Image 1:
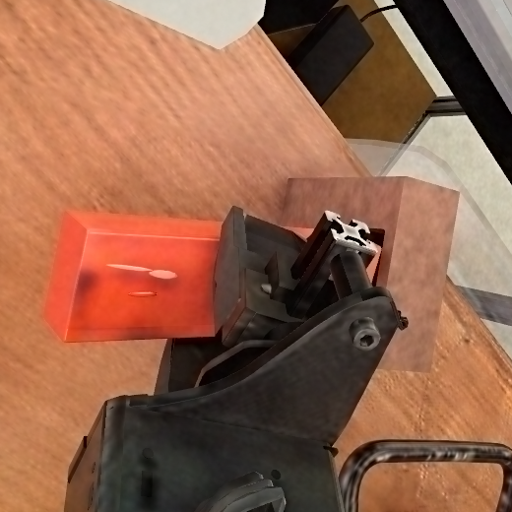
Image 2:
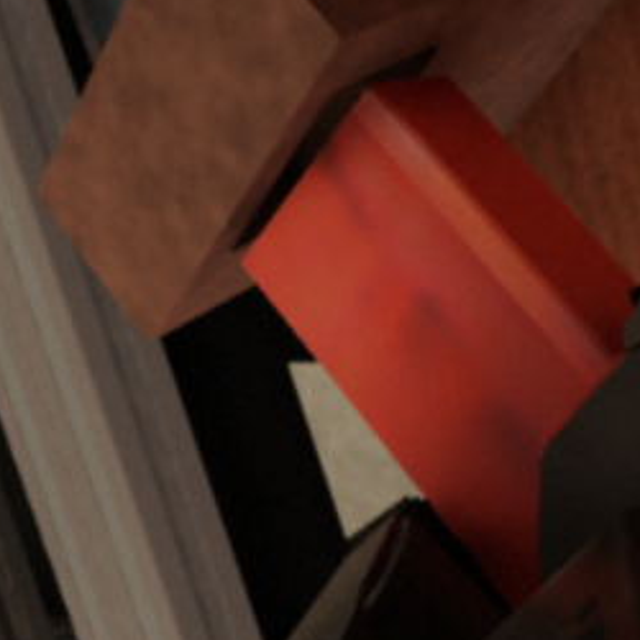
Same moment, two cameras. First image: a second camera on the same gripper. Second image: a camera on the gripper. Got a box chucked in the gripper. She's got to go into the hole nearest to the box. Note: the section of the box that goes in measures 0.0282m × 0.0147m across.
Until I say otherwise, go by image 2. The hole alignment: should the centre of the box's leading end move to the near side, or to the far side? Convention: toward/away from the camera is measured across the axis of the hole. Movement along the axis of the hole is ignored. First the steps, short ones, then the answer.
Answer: Image 2: leading end at [340, 164], hole at [333, 149]
Image 1: leading end at [356, 281], hole at [359, 276]
Let g be the gap along the axis, d the offset away from image 2's camera, and s the offset to the right in image 2
s ≈ -0.4 mm
In image 2 it looks 1.8 mm out along the axis: 0.96 g + 0.27 d = 1.8
In image 1 it looks 1.7 mm across the axis (down is positive): -0.75 d + 0.67 s = 1.7
Solving: g = 2.6 mm, d = -2.6 mm
So: far side

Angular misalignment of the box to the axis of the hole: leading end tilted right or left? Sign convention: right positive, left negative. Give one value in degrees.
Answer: 1

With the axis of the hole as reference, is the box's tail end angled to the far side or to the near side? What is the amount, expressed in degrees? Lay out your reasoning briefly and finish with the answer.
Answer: If it were straight, the box would be seen about 75° from end-on
It's seen about 68° from end-on
Its tail end leans 75 - 68 = 7° to the near side, so its leading end points to the far side
So: near side, 7°

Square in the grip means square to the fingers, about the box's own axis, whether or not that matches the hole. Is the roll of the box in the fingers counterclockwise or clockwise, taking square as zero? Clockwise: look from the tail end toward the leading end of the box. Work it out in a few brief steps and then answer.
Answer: Across its leading end, its midline runs from [276, 248] to [410, 74]
Square in the fingers, that would run from [251, 249] to [432, 78]
So it's rolled about 20° counterclockwise
So: counterclockwise

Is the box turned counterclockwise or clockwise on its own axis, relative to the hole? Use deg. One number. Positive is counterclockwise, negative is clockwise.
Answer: -16

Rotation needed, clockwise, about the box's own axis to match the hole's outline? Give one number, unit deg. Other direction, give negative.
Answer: -16

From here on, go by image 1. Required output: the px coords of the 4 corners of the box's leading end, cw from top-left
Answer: [354, 231], [385, 247], [358, 331], [329, 312]

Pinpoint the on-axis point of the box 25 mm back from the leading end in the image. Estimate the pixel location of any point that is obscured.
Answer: [294, 278]

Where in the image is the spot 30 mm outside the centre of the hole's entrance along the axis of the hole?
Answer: [280, 262]

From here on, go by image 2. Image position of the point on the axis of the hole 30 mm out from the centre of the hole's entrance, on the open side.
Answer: [505, 359]

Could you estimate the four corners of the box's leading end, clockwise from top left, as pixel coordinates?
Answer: [367, 78], [449, 71], [317, 240], [232, 257]

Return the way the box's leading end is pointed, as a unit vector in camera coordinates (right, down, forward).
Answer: [-0.60, -0.70, 0.39]

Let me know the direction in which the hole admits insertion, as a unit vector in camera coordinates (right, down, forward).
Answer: [-0.63, -0.73, 0.27]

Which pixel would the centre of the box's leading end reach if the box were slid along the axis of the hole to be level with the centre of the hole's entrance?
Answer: [326, 147]

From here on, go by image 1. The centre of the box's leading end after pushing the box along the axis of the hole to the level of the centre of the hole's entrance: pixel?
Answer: [362, 282]

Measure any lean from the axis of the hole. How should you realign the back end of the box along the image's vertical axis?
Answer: Tilt it up

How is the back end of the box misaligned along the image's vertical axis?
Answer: Tilted down

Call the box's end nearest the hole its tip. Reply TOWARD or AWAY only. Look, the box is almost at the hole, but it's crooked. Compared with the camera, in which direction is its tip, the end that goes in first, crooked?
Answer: AWAY

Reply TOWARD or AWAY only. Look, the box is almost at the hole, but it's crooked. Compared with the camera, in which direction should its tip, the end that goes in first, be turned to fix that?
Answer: TOWARD
